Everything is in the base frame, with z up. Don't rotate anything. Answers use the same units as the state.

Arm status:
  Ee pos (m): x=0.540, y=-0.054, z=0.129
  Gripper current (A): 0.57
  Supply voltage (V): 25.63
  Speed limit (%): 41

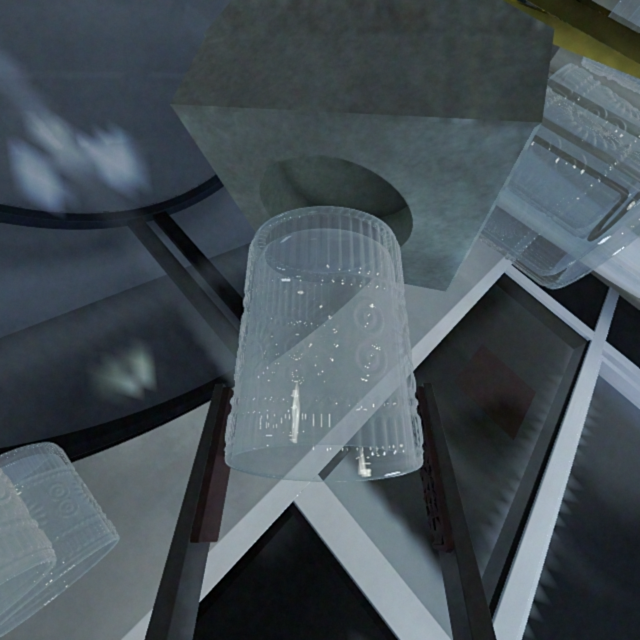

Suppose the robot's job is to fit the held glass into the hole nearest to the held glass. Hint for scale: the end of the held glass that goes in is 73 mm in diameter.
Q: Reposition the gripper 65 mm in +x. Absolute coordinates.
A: x=0.605, y=-0.054, z=0.129
